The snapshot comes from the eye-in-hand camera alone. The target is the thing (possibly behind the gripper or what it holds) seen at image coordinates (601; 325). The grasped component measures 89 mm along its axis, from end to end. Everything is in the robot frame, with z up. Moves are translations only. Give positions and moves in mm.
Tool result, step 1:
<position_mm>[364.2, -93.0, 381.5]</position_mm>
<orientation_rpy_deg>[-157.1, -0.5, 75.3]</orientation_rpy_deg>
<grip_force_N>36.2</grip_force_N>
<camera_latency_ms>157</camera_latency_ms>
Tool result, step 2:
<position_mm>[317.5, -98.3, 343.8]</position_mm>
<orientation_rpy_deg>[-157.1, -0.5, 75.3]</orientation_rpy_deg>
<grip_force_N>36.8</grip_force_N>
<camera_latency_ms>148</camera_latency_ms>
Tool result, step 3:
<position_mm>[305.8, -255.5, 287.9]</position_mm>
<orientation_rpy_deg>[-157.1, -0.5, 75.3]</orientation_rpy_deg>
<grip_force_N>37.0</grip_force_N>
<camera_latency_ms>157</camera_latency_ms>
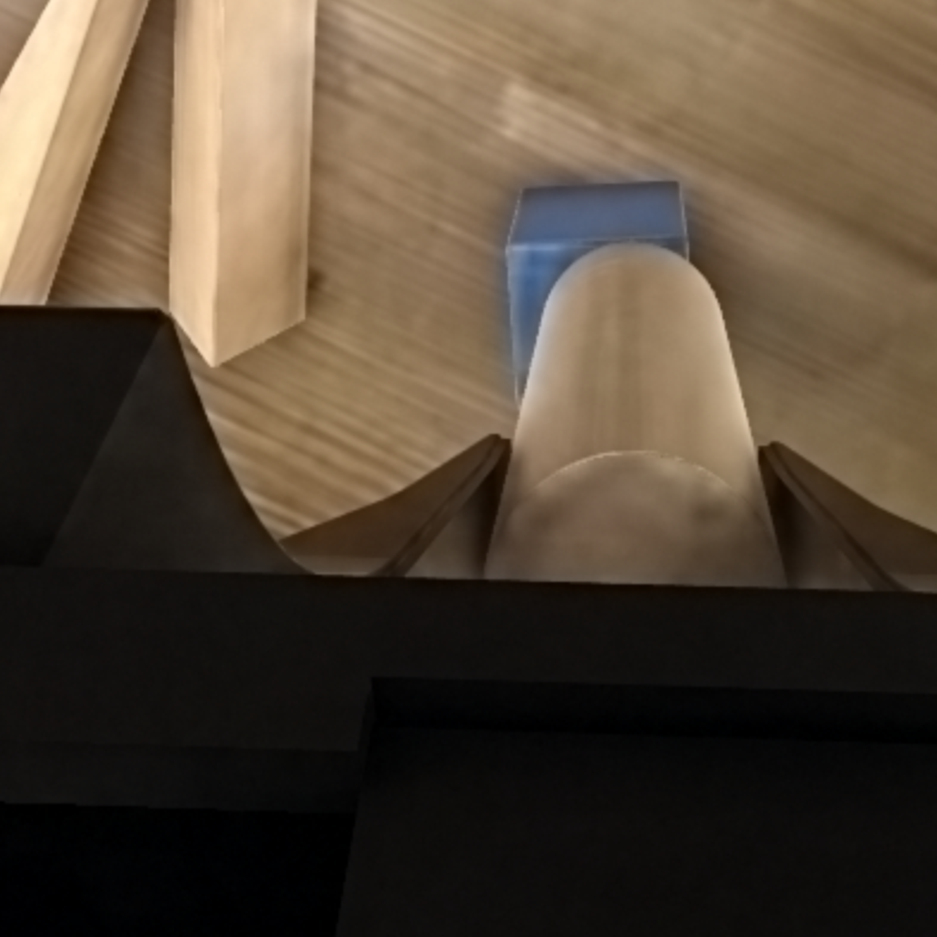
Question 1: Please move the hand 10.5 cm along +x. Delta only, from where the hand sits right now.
[105.0, 0.0, 0.0]
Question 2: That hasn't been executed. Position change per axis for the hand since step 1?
[-58.4, -162.5, -93.6]
